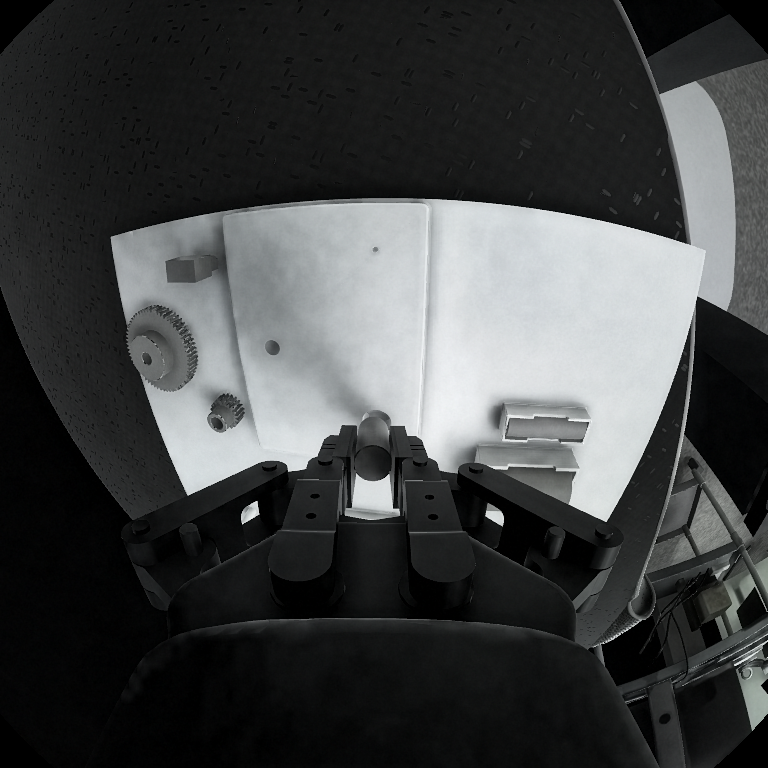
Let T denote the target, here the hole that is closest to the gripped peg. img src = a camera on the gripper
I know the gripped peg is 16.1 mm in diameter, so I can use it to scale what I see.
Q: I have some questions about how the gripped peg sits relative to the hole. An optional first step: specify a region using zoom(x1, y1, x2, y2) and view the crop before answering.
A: zoom(290, 380, 450, 540)
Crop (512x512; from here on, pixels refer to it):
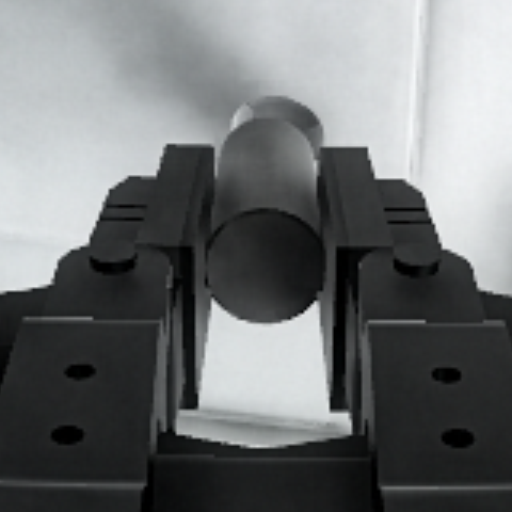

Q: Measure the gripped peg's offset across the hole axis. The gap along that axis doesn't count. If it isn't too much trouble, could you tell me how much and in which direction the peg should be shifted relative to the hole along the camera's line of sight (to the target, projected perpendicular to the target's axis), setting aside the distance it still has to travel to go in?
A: 2.7 mm away from the camera

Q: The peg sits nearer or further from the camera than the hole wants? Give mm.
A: Nearer, 2.7 mm.

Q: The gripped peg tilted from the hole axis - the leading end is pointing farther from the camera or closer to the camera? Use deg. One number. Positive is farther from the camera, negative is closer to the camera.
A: 22.0

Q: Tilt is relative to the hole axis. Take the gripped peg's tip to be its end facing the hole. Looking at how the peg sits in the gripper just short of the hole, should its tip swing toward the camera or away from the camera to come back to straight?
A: Its tip should swing 22.0° toward the camera.

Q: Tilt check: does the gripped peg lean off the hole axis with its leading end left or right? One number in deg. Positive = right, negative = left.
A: -4.2

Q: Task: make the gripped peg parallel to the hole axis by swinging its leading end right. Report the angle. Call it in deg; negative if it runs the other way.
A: 4.2
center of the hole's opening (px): (277, 135)
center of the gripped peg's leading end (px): (266, 162)
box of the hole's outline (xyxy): [231, 96, 323, 173]
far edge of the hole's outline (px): (267, 171)
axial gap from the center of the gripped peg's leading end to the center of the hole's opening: 12.0 mm
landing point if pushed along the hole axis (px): (277, 123)
